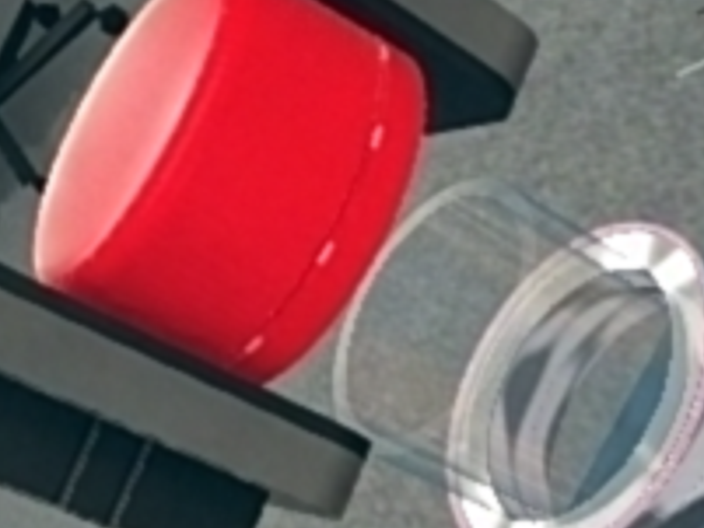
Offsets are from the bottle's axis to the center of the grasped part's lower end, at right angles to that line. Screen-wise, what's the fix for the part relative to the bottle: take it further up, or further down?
Take it further down on the screen.
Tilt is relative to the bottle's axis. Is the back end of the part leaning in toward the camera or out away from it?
away
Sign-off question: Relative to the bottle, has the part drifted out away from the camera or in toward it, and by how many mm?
Out away from the camera, 7 mm
